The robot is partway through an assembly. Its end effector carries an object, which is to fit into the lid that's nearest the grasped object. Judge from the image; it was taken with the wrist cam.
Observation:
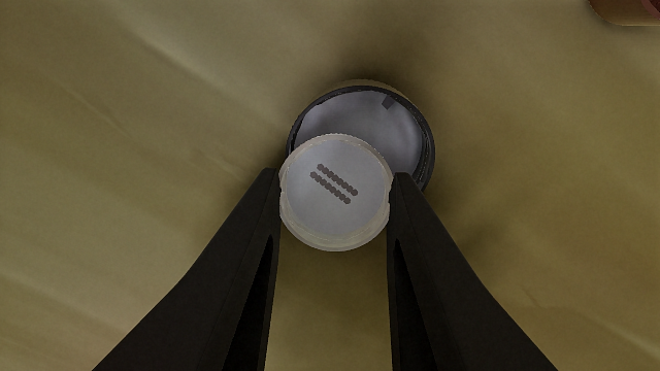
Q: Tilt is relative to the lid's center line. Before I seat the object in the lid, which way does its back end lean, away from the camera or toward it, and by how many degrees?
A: Toward the camera, by 14 degrees.
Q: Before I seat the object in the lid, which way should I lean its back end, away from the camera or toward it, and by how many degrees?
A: Away from the camera, by 14 degrees.
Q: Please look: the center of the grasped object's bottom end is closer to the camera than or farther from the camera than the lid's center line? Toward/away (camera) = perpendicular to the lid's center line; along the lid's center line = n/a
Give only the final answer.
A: farther
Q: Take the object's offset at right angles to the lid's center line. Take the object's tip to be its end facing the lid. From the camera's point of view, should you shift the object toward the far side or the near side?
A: The near side
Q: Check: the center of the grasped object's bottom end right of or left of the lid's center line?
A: left
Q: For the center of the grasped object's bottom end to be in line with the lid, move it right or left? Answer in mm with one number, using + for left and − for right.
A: -7
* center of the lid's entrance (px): (359, 162)
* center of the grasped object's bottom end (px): (335, 186)
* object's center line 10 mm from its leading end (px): (335, 194)
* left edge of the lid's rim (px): (288, 163)
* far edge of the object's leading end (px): (336, 236)
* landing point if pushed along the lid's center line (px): (335, 179)
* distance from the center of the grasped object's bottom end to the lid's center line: 9 mm
